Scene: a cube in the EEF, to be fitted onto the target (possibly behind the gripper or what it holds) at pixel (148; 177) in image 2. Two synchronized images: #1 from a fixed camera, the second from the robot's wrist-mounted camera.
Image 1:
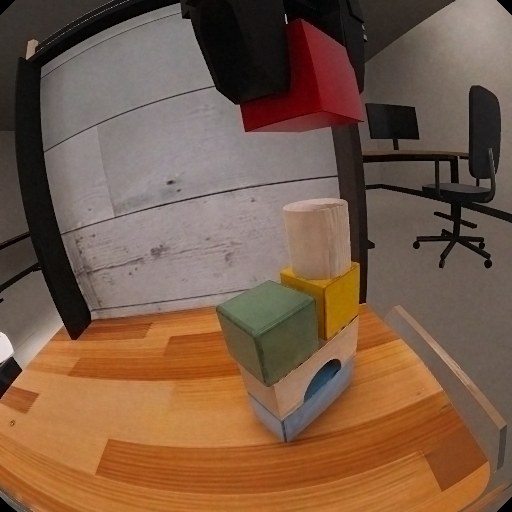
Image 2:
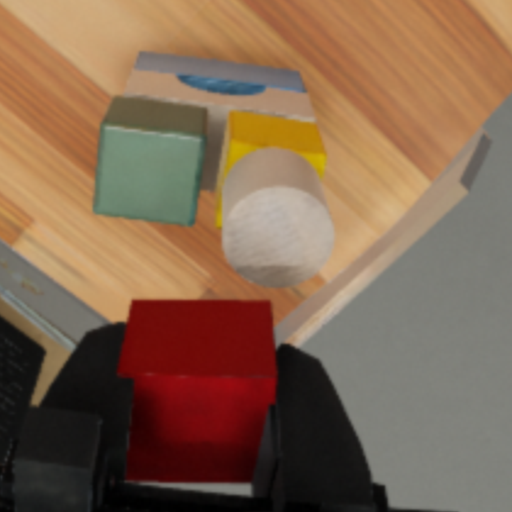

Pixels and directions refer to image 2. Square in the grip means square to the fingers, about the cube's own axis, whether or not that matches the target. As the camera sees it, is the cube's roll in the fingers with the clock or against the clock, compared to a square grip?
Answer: against the clock
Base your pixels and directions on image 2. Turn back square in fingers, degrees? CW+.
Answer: +8°
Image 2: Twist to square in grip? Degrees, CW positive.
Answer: +8°
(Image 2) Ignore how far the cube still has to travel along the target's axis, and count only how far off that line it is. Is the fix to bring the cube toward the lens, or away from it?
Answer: Toward the lens, 16.0 mm.
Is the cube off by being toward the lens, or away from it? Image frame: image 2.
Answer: Away from the lens, 16.0 mm.
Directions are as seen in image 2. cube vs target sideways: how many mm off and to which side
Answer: 18.2 mm, right
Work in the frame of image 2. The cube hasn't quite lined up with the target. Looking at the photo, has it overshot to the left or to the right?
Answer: It has overshot to the right.
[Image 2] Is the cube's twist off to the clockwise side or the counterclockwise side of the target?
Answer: counterclockwise
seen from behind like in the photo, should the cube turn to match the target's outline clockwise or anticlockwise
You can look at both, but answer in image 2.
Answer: clockwise
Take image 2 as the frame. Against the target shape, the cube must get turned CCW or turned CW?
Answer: CW
